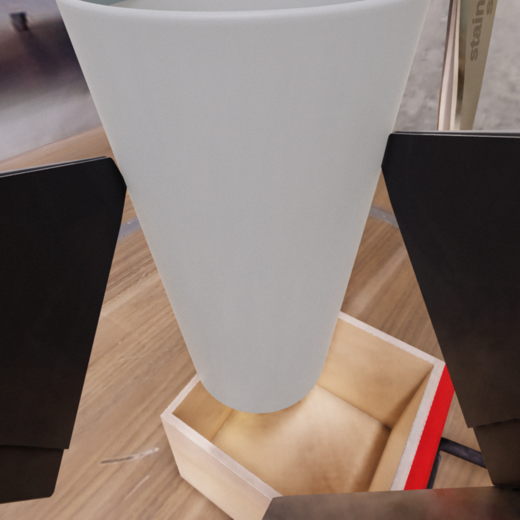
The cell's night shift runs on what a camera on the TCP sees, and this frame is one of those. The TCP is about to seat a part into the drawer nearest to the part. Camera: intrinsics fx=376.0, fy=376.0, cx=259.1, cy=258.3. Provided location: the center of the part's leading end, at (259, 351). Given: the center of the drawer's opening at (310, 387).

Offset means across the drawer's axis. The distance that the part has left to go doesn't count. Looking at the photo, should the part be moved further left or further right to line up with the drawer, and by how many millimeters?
Further right, 30.7 mm
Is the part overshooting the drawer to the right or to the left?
left
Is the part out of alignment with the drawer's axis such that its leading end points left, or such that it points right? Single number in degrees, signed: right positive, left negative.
3
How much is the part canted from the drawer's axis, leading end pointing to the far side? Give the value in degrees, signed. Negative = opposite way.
1
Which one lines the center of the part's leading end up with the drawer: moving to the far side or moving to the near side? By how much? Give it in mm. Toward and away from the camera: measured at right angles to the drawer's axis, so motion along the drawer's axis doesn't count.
14.1 mm to the near side
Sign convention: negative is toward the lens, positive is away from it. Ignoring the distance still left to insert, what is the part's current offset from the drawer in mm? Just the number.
14.1
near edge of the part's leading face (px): (246, 413)
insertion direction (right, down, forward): [-0.04, 0.73, 0.69]
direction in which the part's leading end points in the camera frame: [0.02, 0.72, 0.70]
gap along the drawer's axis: 3.9 mm
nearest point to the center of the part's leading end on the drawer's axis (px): (311, 384)
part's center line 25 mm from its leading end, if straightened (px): (261, 324)
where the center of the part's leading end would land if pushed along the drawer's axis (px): (259, 354)
